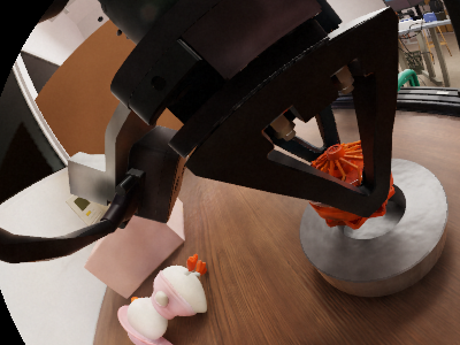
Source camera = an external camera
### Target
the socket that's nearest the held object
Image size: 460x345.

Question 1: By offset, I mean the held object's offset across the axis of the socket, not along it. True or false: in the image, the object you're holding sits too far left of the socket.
True
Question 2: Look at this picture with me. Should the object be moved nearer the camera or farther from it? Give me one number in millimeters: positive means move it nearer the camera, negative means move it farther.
-7.0 mm
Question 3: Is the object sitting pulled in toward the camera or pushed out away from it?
Pulled in toward the camera, 7.0 mm.
